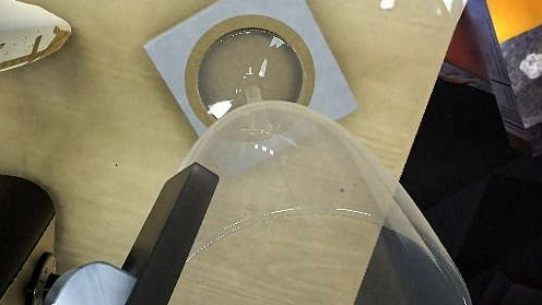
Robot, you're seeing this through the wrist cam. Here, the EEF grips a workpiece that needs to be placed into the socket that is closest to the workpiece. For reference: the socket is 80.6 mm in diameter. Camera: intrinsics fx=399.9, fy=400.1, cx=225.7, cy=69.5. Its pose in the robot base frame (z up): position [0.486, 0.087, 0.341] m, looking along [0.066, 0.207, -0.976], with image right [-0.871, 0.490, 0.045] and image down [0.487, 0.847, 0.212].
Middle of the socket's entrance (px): (250, 80)
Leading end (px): (251, 83)
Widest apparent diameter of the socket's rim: 106 px
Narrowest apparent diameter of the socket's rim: 101 px
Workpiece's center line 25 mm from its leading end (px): (253, 95)
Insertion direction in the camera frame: [-0.04, -0.21, 0.98]
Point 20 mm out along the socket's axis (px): (253, 87)
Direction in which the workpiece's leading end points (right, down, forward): [0.00, -0.27, 0.96]
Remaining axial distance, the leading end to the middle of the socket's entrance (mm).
Unclear at this size: roughly 0 to 32 mm. A closer look would help.
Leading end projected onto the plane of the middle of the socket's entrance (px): (249, 79)
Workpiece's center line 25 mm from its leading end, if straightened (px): (255, 93)
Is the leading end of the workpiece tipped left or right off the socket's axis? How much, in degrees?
Right, 2°
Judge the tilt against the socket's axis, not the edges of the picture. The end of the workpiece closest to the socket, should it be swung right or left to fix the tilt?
It should be swung left.
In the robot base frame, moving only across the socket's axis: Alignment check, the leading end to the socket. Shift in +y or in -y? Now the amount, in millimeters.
+y, 1.3 mm
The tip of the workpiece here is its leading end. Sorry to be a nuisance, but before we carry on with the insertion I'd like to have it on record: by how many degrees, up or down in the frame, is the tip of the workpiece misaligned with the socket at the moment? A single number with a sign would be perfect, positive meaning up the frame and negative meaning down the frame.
+3°
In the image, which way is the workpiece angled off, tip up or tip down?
Tip up
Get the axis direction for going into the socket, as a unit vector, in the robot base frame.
[0.00, 0.00, -1.00]
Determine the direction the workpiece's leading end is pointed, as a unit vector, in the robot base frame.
[-0.06, -0.03, -1.00]
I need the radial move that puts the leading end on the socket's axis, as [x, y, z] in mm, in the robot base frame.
[-0.3, 1.3, 0.0]
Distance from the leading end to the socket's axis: 1.4 mm
